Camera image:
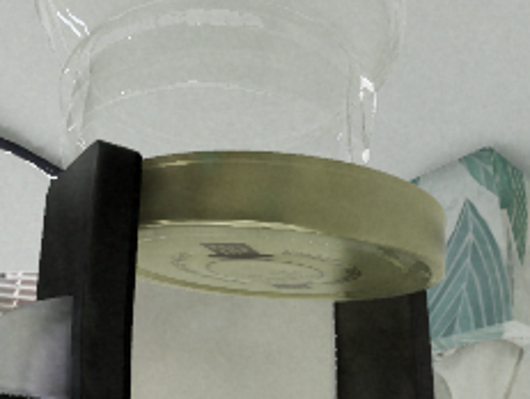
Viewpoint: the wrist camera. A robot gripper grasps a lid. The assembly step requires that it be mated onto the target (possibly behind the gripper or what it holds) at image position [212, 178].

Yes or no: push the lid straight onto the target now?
No. Swing the lid's back end 2° to the right and 10° toward the viewer, pivoting on its leading end. Move the lid 10.5 mm to the left. Then push it straight on.
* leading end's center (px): [266, 217]
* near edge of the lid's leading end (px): [278, 150]
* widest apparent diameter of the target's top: 308 px
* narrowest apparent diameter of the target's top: 154 px
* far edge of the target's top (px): [215, 239]
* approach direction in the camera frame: [0.05, -0.92, 0.40]
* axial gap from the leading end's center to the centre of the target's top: 7.5 mm
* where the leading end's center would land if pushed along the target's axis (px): [267, 182]
